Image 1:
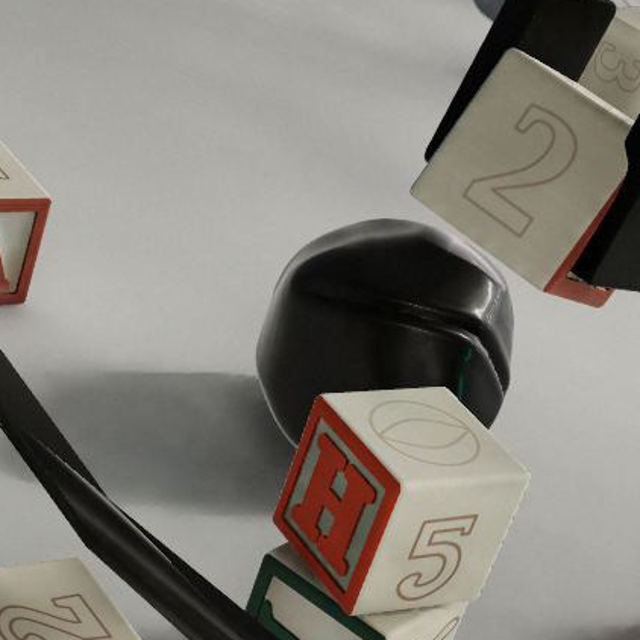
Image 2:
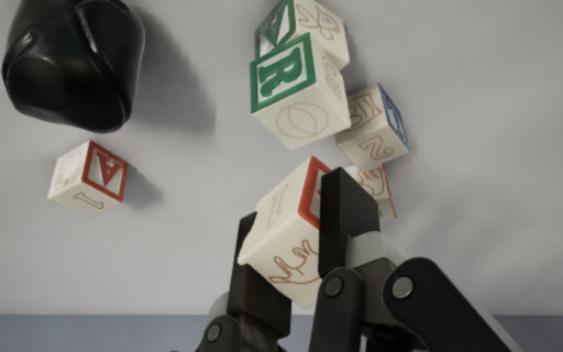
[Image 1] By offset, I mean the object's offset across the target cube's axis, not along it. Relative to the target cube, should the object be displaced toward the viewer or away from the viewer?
Away from the viewer
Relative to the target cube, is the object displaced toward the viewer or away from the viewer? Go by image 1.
Toward the viewer
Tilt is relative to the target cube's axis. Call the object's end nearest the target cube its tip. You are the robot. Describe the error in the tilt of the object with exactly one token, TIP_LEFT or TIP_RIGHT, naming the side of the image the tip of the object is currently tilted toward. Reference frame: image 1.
TIP_LEFT
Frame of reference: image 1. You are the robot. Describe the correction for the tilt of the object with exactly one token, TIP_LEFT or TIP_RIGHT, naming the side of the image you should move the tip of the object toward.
TIP_RIGHT
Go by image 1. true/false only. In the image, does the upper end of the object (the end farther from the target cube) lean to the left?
false
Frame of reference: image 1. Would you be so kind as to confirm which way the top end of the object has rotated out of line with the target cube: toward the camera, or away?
Away
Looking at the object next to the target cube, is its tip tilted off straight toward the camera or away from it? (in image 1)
Its tip is tilted off toward the camera.
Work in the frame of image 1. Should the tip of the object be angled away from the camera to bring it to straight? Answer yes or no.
yes
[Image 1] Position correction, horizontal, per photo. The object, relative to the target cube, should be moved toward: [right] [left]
Left
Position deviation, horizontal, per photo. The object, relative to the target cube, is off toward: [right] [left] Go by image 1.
Right
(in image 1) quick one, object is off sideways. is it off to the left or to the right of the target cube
to the right
